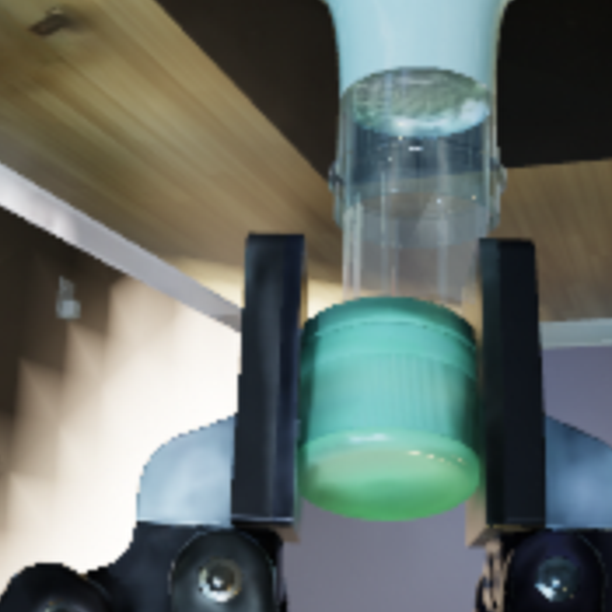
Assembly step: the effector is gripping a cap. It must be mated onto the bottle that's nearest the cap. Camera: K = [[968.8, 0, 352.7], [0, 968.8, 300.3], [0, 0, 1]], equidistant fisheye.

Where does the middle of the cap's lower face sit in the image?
(387, 349)
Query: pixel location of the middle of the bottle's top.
(416, 312)
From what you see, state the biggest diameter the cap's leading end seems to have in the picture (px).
188
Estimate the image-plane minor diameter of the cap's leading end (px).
103
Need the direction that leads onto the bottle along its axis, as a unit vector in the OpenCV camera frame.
[0.02, -0.96, 0.27]
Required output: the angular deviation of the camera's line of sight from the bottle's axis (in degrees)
75
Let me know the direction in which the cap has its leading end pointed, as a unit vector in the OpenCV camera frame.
[0.03, -0.81, 0.58]
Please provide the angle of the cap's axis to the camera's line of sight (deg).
57
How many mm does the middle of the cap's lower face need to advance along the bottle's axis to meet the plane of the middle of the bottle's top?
4.7 mm
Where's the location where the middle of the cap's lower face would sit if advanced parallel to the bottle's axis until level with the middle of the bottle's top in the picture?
(388, 316)
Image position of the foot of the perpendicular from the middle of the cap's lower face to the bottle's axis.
(416, 346)
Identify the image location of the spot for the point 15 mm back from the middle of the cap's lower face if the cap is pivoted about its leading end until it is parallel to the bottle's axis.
(385, 459)
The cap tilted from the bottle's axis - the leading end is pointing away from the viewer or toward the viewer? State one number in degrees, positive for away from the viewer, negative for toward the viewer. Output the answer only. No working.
20
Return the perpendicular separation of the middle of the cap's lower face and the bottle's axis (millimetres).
4.3
